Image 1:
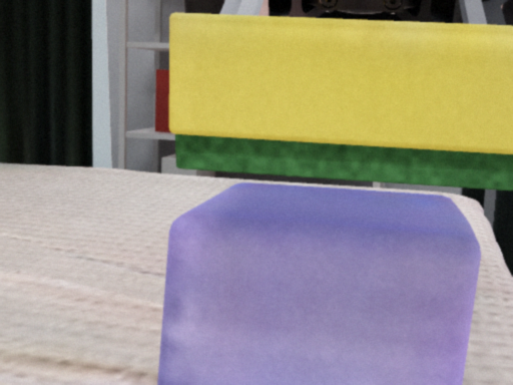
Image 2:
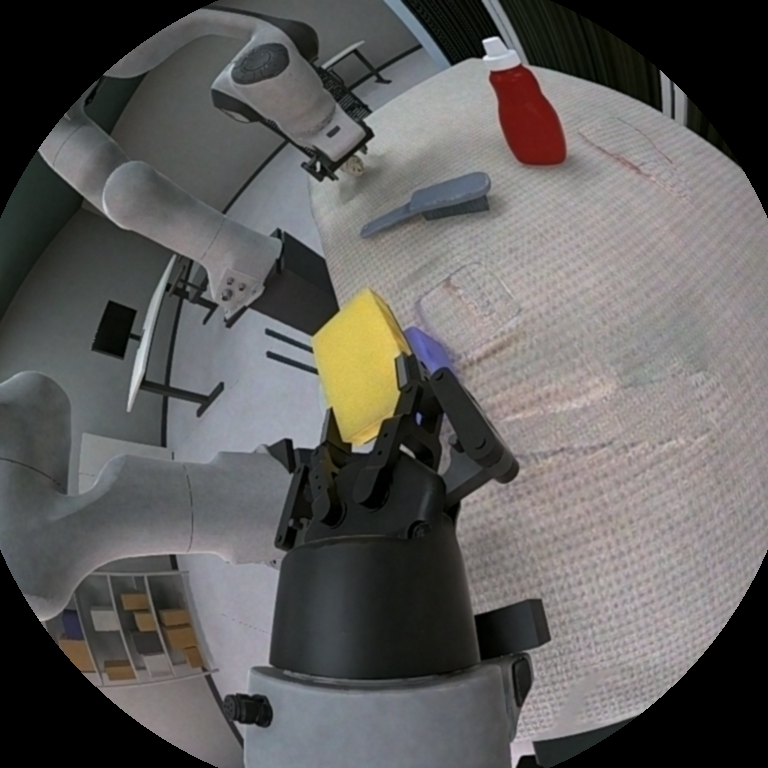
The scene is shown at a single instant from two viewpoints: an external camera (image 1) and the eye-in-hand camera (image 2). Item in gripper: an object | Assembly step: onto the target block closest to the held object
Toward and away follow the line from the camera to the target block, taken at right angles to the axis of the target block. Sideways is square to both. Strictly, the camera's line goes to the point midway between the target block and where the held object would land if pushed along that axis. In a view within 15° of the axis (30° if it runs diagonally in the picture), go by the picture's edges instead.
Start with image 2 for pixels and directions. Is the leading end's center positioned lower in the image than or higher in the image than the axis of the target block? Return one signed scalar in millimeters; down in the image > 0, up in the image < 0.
0

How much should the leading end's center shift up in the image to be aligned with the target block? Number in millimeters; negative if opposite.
0

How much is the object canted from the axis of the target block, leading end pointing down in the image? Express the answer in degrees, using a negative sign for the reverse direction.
0

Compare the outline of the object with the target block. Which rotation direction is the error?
Counterclockwise

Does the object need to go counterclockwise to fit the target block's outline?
No

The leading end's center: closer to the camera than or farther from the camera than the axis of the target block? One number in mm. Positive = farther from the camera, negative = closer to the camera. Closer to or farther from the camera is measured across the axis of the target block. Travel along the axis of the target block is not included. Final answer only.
6

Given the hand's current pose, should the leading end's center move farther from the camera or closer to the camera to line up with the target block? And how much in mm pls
Closer, 6 mm

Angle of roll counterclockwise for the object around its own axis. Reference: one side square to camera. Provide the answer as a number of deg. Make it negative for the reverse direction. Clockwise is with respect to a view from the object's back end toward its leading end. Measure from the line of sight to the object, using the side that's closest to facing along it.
-36

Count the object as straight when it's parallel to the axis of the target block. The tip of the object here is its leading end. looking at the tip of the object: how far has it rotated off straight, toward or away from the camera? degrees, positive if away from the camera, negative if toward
-2°

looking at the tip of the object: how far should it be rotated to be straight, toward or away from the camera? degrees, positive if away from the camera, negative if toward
+2°
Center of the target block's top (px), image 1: (333, 203)
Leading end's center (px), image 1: (348, 150)
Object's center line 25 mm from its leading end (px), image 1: (355, 51)
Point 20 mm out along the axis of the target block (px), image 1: (337, 128)
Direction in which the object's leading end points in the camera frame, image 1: [-0.05, 0.98, 0.18]
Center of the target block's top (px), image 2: (392, 378)
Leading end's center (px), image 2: (377, 370)
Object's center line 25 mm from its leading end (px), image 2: (356, 361)
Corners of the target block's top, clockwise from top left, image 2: (352, 366), (411, 323), (444, 393), (373, 433)
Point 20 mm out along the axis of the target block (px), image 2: (378, 371)
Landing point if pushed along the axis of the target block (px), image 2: (387, 375)
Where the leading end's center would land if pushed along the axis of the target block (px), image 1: (345, 207)

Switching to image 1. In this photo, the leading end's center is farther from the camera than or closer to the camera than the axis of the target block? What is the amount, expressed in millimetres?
Closer, 5 mm

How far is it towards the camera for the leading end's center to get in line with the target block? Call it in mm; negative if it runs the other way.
-5

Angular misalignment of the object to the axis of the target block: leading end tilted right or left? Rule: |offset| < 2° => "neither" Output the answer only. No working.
neither

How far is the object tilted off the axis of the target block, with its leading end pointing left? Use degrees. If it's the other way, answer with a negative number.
1

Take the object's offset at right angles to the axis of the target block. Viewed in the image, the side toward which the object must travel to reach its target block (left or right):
Left

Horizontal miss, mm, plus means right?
3 mm
